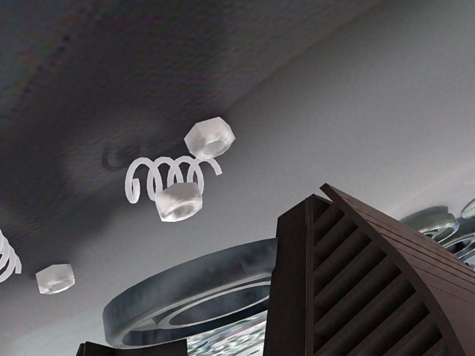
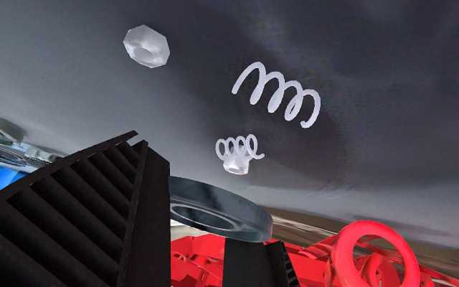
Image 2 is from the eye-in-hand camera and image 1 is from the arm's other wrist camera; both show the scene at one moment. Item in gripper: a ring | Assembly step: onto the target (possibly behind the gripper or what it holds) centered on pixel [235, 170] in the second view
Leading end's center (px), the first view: (216, 282)
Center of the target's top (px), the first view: (183, 210)
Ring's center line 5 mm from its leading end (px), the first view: (223, 305)
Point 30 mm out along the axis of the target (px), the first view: (238, 348)
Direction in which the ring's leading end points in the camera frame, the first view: [-0.31, -0.88, 0.37]
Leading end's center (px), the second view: (207, 204)
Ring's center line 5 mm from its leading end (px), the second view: (203, 218)
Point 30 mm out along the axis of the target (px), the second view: (216, 255)
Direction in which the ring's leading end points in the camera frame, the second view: [0.27, -0.85, 0.46]
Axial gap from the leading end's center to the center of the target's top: 14.7 mm
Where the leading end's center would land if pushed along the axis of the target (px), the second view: (217, 166)
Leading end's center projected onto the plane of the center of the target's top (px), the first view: (191, 222)
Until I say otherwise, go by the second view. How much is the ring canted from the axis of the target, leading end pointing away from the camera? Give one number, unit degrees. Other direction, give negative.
+5
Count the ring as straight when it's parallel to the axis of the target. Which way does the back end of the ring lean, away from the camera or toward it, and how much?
Toward the camera, 5 degrees.
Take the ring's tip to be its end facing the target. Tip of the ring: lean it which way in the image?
Left
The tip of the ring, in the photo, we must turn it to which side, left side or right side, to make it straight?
left
